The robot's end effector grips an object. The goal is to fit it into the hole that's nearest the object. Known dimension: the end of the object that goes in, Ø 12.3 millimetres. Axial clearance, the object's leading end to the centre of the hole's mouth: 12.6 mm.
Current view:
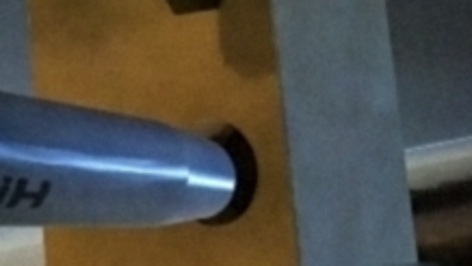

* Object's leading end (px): (203, 178)
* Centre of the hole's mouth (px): (211, 171)
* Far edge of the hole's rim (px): (167, 172)

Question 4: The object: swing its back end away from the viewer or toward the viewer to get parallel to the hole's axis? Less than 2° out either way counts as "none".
none

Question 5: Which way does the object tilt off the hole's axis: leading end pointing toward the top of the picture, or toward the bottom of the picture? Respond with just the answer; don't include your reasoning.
Down

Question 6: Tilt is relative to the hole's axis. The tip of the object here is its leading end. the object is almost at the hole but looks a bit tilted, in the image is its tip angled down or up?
its tip is angled down.

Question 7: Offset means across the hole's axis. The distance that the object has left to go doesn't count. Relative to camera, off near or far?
Near
